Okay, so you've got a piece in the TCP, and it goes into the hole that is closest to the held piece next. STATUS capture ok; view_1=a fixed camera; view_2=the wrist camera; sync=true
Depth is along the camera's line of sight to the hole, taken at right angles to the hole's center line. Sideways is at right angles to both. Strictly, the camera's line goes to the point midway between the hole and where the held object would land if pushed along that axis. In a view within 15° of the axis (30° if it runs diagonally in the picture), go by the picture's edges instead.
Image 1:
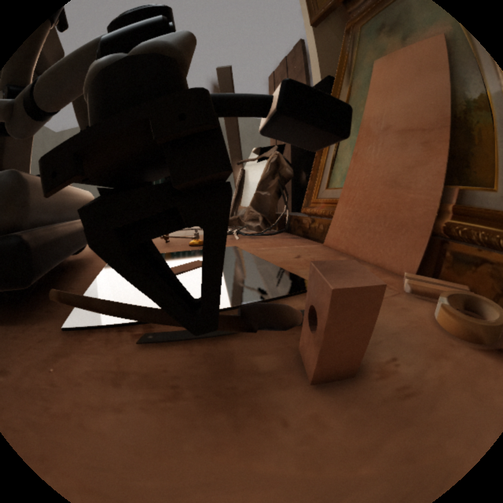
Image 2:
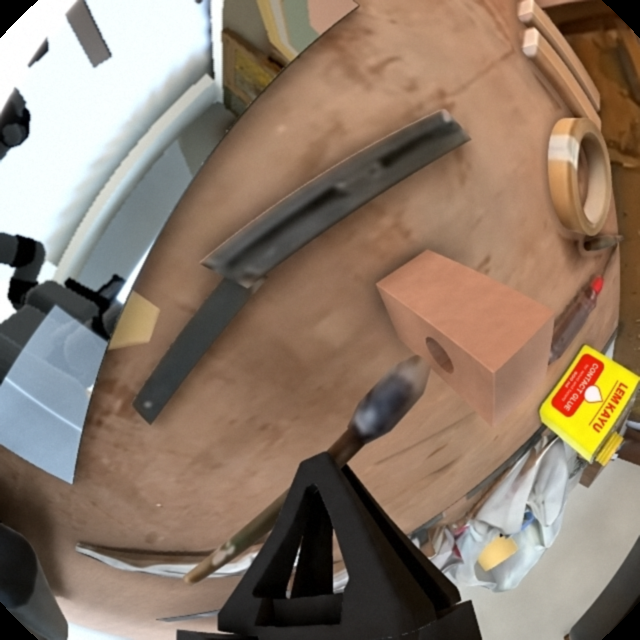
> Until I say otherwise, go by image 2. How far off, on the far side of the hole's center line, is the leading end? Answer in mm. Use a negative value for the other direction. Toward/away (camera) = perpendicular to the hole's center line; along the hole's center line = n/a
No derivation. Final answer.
-2.4
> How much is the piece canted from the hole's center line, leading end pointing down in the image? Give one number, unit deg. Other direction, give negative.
-13
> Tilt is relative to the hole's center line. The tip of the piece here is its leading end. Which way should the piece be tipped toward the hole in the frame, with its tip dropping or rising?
dropping
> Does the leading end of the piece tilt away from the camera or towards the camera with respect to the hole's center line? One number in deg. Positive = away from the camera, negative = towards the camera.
0
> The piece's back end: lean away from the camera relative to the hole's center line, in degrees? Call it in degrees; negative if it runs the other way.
0
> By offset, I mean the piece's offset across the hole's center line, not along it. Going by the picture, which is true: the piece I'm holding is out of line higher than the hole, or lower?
higher
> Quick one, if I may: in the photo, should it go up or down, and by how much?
Down, 2.2 mm
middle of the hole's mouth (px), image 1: (312, 319)
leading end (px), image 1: (299, 317)
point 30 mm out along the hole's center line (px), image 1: (267, 322)
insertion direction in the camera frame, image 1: [1.00, -0.01, 0.03]
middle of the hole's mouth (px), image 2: (439, 355)
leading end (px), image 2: (423, 361)
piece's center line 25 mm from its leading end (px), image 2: (384, 406)
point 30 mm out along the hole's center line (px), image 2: (383, 396)
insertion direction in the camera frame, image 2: [0.83, -0.55, 0.04]
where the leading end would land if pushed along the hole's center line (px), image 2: (437, 350)
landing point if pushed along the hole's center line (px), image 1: (311, 317)
